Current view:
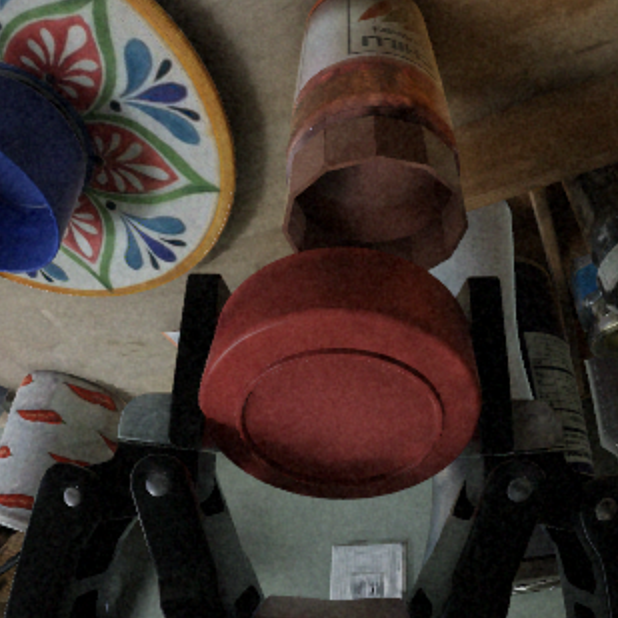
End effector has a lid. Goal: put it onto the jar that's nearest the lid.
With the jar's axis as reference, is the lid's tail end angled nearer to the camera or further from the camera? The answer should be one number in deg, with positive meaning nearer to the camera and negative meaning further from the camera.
20
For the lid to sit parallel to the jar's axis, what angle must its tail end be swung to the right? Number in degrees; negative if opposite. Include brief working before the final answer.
Leading end at (342, 358)
20 mm back along its center line: (339, 427)
If it were straight, that would be at (340, 444)
The difference has a component of 0.5 px to the right
At about 5.16 px/mm, that's 0.5 / 5.16 = 0.1 mm
Its tail end leans asin(0.1 / 20) = 0° that way
Answer: 0
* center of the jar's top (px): (375, 229)
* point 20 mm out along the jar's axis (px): (378, 290)
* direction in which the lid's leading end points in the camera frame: [0.08, -0.43, 0.90]
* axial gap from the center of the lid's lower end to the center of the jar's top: 38.5 mm
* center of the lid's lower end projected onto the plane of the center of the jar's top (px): (344, 228)
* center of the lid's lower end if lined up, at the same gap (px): (380, 358)
